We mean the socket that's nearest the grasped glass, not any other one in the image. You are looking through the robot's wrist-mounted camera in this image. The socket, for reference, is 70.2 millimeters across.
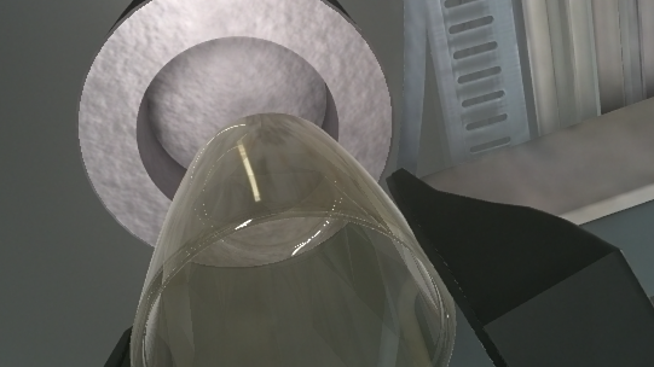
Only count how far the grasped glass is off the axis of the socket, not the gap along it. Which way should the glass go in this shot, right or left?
It should go left.

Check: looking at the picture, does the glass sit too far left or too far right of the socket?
Too far right

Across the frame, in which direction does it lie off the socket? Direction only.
right

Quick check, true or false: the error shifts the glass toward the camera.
False

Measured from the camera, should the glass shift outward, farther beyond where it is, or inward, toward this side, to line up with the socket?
Inward

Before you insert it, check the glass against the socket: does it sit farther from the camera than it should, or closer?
Farther
